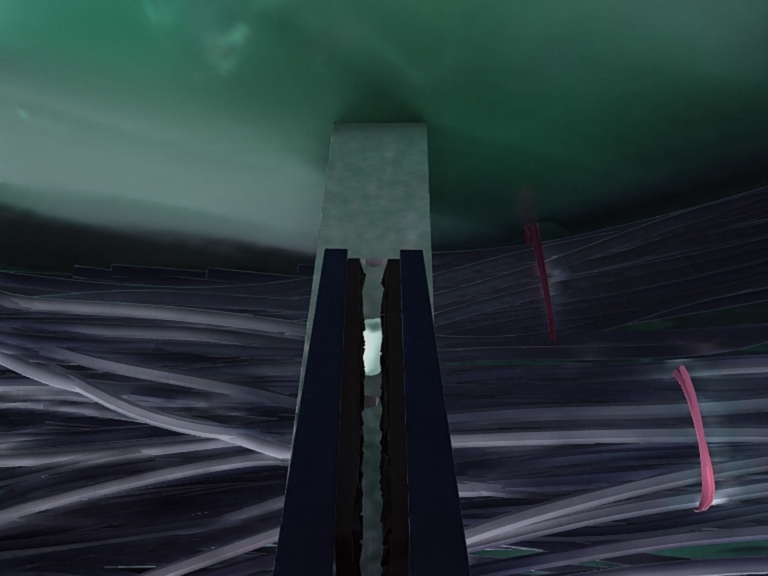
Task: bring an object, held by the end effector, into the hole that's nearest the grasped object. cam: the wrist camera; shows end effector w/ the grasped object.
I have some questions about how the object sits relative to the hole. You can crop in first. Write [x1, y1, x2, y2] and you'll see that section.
[260, 300, 410, 450]
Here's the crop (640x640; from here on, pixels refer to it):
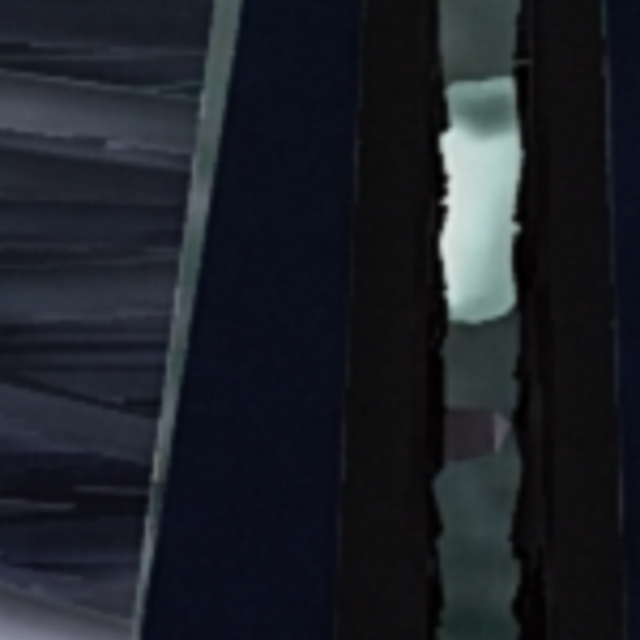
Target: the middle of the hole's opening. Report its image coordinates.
(454, 435)
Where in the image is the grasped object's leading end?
(473, 322)
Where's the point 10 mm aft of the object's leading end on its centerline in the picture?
(479, 162)
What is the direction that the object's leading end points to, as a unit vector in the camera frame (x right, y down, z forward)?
[-0.04, 0.73, 0.68]
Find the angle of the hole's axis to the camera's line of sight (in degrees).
39
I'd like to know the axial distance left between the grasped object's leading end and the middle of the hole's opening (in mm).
7.8
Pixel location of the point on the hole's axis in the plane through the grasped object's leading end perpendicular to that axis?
(446, 320)
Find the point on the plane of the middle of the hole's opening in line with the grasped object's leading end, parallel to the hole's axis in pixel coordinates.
(479, 437)
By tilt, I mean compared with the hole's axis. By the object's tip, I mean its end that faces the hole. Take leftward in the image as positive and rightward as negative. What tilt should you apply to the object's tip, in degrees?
-4°
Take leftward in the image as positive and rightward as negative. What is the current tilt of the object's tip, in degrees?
4°
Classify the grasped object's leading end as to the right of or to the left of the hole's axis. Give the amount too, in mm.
1.1 mm right
